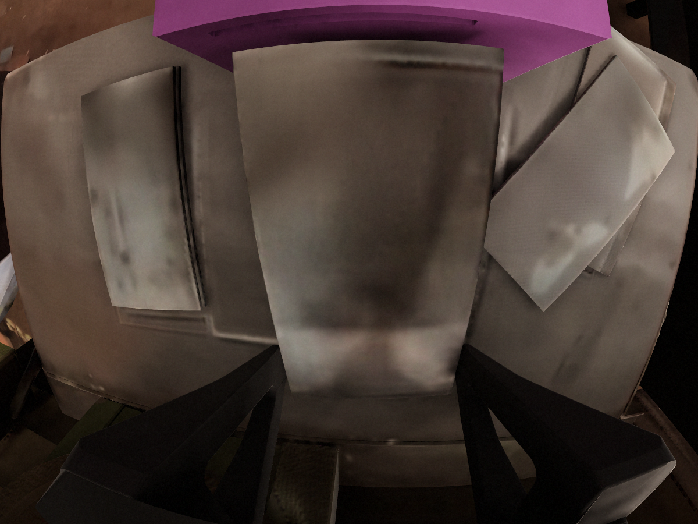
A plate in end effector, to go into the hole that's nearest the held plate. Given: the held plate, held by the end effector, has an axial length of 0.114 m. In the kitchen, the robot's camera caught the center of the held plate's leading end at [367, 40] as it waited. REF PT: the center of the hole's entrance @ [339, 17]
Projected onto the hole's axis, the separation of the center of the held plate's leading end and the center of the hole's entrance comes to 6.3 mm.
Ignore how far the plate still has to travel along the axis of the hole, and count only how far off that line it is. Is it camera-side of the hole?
Yes.
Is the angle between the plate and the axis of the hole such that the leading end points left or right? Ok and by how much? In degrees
Left, 1°
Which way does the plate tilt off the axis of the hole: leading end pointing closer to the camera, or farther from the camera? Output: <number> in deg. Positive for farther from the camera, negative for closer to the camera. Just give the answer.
-13
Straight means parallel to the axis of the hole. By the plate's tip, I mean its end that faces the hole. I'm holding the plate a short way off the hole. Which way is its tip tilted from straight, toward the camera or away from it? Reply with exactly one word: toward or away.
toward
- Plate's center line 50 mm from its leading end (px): [370, 245]
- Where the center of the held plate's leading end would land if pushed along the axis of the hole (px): [367, 14]
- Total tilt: 13°
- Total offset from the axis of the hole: 6.3 mm
